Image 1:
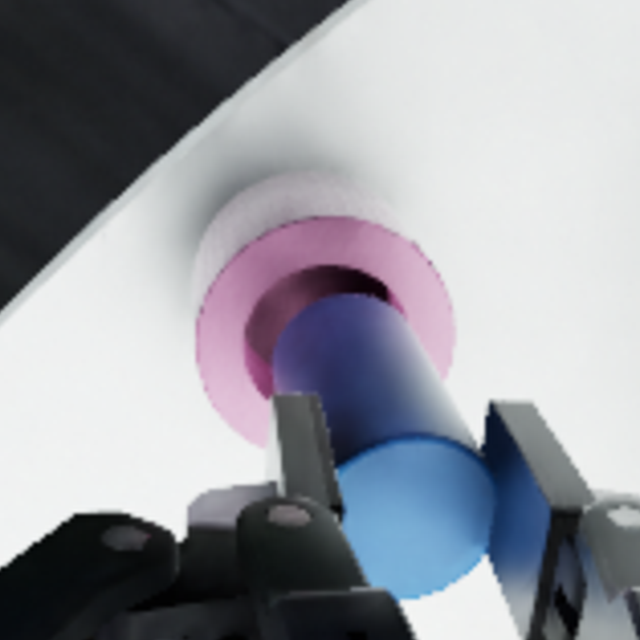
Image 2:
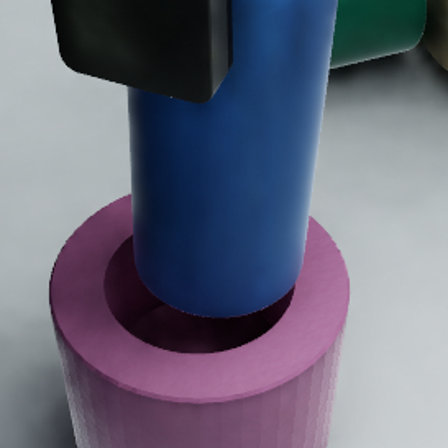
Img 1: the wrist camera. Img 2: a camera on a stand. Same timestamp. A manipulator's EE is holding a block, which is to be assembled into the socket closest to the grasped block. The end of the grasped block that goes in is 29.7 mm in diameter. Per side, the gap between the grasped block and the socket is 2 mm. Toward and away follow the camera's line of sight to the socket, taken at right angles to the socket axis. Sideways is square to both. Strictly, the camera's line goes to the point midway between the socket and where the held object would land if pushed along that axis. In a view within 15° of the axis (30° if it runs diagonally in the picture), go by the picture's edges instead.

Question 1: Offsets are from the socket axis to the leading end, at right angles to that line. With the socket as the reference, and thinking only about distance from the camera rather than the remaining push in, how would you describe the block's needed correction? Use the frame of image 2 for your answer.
Closer to the camera

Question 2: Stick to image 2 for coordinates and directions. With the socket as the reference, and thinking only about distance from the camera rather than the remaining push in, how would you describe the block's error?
Further from the camera than the target

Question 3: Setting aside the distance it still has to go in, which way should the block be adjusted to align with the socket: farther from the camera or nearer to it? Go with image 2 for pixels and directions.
Nearer

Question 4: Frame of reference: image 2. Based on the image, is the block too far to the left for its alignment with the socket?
No

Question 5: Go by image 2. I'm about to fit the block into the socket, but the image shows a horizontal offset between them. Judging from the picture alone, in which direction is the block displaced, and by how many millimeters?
Right, 3.4 mm.

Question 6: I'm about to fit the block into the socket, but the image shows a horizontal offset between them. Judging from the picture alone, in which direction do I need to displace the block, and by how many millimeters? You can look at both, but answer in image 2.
Left, 3.4 mm.
